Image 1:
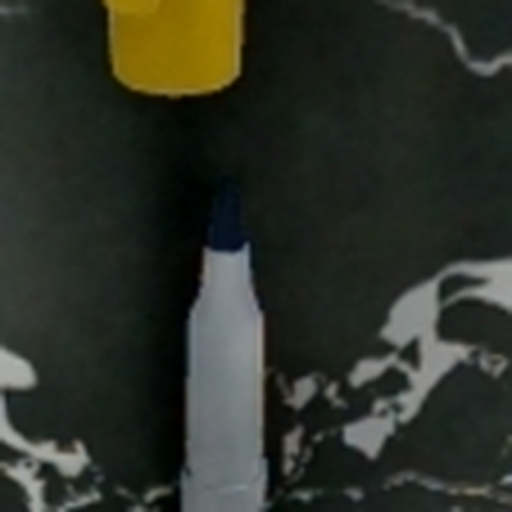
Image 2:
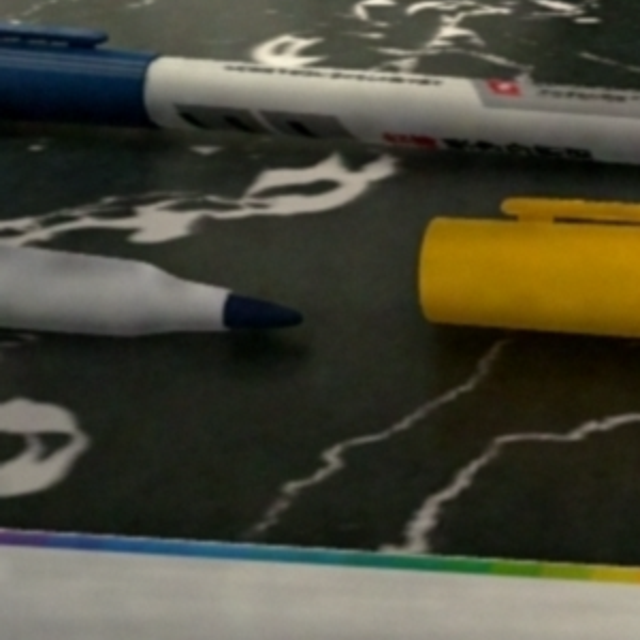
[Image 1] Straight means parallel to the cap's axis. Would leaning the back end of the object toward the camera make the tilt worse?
Yes
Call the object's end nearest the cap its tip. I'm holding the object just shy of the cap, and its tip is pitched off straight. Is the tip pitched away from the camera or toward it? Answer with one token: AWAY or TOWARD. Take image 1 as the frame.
AWAY
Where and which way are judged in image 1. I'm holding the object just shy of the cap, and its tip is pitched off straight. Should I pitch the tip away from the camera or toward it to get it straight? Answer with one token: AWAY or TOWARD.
TOWARD
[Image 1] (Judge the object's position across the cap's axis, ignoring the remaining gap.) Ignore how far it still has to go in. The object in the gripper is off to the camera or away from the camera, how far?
Away from the camera, 4 mm.
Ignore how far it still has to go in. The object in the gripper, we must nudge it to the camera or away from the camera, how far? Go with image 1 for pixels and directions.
To the camera, 4 mm.
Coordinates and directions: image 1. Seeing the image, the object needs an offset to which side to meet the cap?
The left
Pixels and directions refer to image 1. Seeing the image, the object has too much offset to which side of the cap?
The right
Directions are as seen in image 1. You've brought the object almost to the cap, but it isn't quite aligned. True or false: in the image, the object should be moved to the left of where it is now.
True
